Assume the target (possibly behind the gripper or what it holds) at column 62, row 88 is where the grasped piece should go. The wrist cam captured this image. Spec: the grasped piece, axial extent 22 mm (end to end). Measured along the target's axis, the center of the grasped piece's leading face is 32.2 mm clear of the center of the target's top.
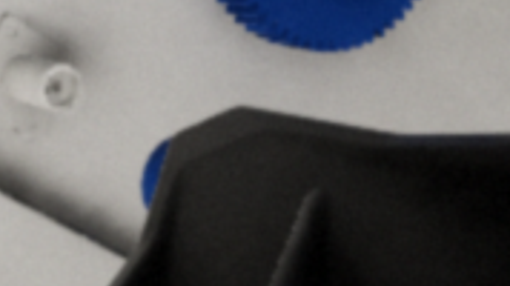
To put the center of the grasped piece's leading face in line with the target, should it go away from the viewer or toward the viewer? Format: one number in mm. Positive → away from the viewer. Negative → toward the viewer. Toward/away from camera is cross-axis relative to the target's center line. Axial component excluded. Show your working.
Leading end at [178, 180], target at [62, 88]
Gap along the axis ≈ 32.2 mm
Pushed straight on, it lands at [71, 144]
Its miss has a component of 24.0 px away from the viewer
Scale that way ≈ 5.01 px/mm
Offset = 24.0 / 5.01 = 4.8 mm
So: -4.8
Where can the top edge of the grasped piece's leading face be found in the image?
[191, 134]
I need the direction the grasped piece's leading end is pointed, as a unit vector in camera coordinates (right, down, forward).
[-0.55, -0.04, 0.83]
